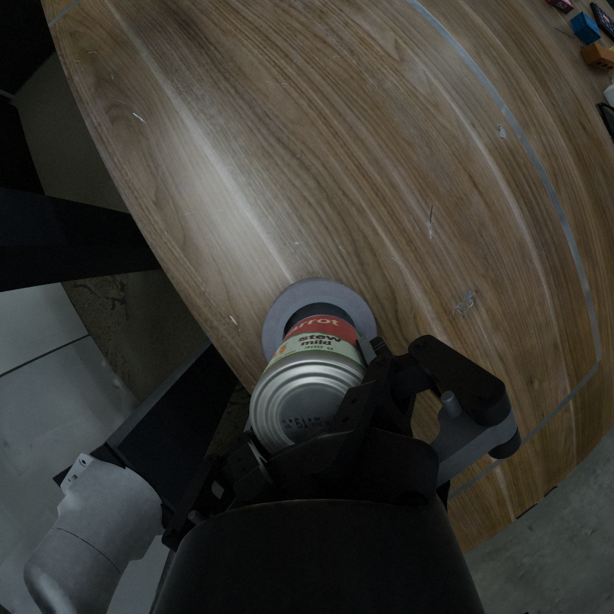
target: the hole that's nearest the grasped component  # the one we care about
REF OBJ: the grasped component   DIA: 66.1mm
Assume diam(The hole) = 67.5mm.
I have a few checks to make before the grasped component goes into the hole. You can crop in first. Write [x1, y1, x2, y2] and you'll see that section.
[210, 270, 390, 450]
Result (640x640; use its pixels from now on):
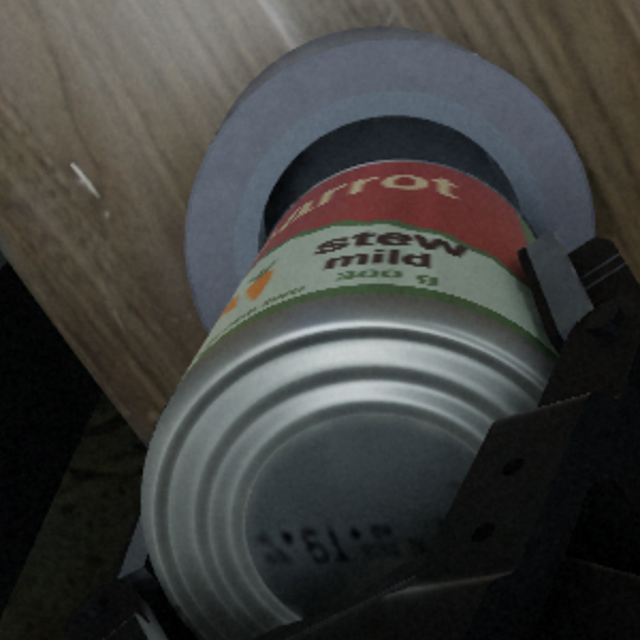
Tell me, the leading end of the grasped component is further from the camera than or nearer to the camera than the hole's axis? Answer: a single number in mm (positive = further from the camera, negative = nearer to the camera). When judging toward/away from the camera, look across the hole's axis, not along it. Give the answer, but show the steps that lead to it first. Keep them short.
Leading end at [402, 304], hole at [393, 248]
Gap along the axis ≈ 36.2 mm
Pushed straight in, it lands at [390, 259]
Its miss has a component of 9.2 px further from the camera
Scale that way ≈ 3.82 px/mm
Offset = 9.2 / 3.82 = 2.4 mm
Answer: 2.4
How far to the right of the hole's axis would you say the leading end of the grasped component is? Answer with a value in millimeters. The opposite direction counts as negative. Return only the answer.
-1.4
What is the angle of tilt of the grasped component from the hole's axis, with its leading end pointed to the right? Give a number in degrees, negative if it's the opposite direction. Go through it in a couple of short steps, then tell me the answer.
Leading end at [402, 304]
50 mm back along its center line: [392, 391]
If it were straight, that would be at [426, 393]
The difference has a component of 31.5 px to the left
At about 5.72 px/mm, that's 31.5 / 5.72 = 5.5 mm
Its tail end leans asin(5.5 / 50) = 6° that way, so its leading end points to the right
Answer: 6
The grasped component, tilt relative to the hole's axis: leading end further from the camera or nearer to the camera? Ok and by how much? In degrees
2 degrees further
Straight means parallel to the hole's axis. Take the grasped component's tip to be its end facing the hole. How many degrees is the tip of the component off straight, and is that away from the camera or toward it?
2°, away from the camera
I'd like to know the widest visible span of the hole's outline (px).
268
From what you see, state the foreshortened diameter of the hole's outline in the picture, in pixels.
255
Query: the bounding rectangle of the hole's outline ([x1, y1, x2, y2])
[258, 115, 525, 373]
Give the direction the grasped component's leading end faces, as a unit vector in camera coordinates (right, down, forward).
[0.08, -0.15, 0.99]
